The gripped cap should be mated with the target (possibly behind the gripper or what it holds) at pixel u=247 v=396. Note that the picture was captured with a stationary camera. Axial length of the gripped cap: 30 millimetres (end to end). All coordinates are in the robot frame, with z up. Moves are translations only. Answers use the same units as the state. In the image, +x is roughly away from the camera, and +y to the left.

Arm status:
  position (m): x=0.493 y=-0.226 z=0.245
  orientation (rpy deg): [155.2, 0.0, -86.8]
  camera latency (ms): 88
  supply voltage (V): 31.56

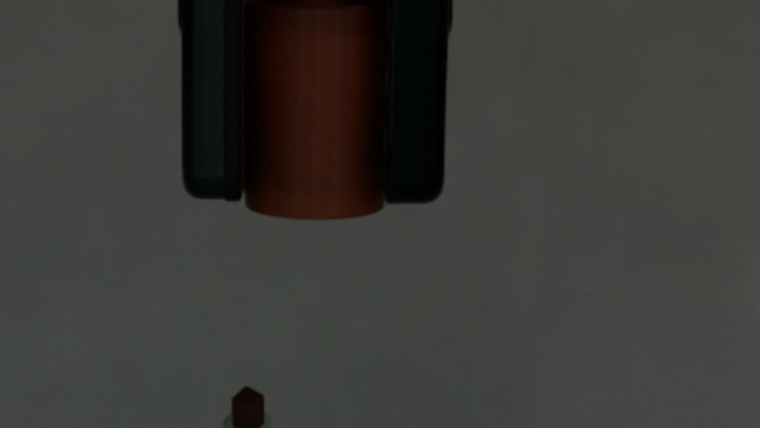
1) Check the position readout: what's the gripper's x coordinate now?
0.493
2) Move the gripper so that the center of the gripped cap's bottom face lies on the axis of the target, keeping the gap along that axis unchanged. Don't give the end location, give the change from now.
x=-0.001 y=0.009 z=0.000
